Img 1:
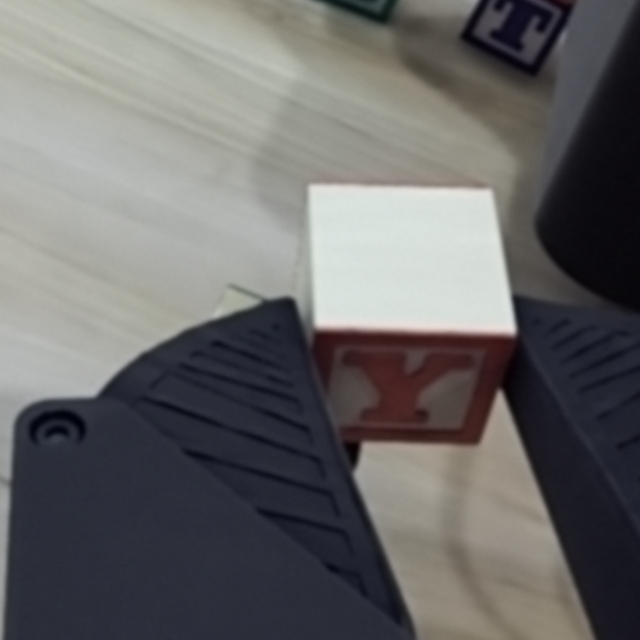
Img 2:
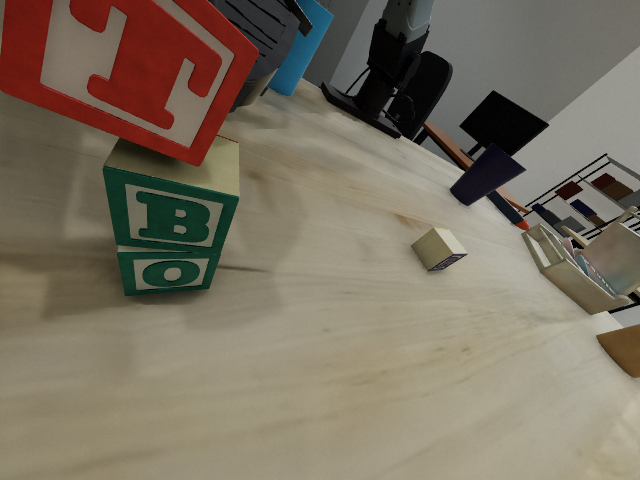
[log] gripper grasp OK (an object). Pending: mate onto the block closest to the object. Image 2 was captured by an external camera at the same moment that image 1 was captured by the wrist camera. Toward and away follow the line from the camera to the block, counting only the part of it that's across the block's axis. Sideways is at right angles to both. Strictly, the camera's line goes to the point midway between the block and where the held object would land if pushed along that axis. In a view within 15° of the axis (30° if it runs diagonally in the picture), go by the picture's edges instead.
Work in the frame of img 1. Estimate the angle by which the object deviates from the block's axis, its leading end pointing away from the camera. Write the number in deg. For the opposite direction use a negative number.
14
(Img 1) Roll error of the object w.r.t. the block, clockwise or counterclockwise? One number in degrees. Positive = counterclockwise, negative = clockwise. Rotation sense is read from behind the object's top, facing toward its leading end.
13
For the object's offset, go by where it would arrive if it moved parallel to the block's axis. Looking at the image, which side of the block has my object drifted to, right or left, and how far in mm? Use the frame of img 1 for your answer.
Right, 13.0 mm
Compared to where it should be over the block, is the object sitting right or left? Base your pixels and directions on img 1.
right
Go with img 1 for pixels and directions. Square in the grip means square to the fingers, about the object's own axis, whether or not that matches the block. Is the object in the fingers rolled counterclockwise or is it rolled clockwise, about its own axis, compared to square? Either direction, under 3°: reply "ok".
Clockwise
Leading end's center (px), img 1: x=382, y=367
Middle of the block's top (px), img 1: x=290, y=369
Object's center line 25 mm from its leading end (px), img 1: x=403, y=271
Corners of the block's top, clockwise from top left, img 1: x=227, y=282, x=379, y=343, x=359, y=466, x=191, y=398
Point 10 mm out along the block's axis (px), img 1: x=311, y=330
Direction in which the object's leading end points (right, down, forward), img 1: [0.00, 0.65, 0.76]
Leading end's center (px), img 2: x=122, y=108
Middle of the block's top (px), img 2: x=187, y=151
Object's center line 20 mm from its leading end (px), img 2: x=152, y=18
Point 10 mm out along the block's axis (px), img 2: x=191, y=118
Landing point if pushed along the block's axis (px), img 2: x=125, y=135
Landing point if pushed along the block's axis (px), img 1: x=365, y=394
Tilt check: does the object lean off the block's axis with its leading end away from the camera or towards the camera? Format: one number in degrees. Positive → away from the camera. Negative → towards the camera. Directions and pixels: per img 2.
-9
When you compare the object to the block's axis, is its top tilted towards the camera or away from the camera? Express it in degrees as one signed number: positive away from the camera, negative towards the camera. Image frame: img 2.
9
